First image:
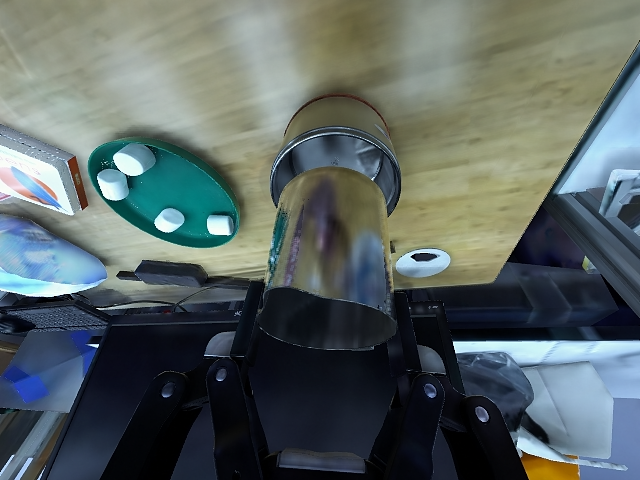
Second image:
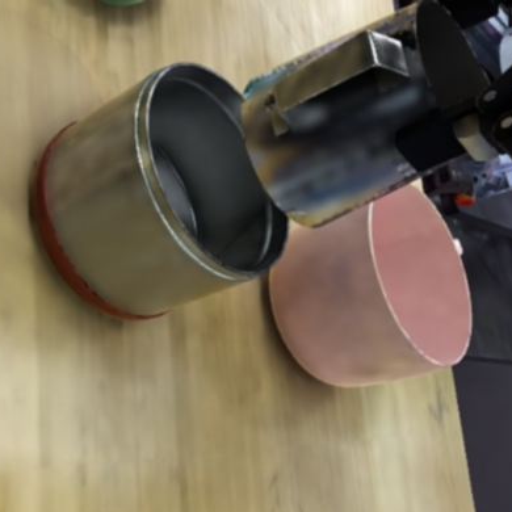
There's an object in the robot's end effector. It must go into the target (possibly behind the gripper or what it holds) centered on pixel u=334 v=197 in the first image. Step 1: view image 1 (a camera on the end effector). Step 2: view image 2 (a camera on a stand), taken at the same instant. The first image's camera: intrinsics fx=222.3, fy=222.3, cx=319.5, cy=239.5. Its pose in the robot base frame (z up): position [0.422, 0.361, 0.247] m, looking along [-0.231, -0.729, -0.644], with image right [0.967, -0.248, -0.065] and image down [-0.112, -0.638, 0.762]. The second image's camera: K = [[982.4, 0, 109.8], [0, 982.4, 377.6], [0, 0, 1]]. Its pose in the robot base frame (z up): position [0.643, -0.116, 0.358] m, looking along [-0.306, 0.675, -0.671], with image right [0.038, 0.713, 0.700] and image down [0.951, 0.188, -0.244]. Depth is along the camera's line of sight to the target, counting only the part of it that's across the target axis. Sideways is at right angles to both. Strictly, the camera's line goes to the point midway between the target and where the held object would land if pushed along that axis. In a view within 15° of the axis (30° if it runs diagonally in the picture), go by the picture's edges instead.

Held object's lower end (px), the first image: (331, 213)
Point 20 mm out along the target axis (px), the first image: (333, 212)
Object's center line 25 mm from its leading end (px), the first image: (330, 238)
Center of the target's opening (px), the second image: (223, 167)
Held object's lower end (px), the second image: (290, 151)
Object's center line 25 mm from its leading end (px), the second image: (334, 130)
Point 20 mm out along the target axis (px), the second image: (255, 151)
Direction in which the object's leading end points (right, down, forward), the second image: [-0.71, 0.24, 0.66]
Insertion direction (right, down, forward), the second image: [-0.70, 0.24, 0.67]
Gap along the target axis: 0.0328 m
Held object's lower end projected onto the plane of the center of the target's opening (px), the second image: (237, 176)
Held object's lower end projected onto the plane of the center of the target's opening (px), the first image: (332, 187)
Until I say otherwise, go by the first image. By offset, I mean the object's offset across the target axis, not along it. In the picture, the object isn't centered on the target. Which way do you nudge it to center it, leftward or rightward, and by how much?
Rightward, 1.5 mm
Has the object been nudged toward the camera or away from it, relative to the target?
Toward it
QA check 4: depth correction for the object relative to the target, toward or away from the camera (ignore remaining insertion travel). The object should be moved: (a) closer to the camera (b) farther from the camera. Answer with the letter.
b
